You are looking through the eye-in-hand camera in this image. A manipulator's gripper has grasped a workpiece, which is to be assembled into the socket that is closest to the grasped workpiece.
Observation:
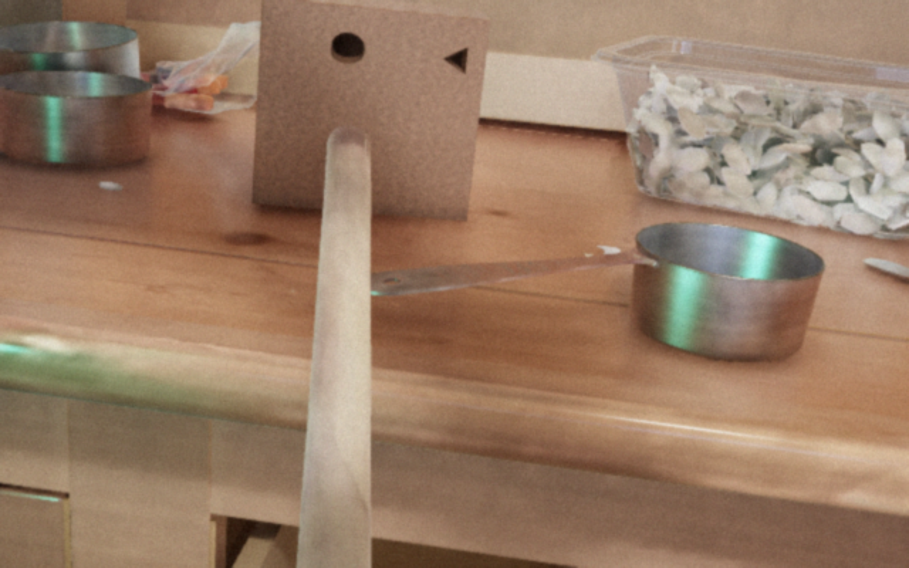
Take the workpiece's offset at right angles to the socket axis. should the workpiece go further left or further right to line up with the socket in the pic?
further left

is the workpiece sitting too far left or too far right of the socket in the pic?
too far right

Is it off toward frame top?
No

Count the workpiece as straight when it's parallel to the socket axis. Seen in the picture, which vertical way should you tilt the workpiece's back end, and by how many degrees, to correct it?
Up, 16.7°

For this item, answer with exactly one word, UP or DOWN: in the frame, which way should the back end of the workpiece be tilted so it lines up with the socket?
UP

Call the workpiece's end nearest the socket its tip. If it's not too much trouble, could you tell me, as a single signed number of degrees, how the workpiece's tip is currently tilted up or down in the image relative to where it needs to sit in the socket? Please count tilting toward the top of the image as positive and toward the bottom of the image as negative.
+16.7°
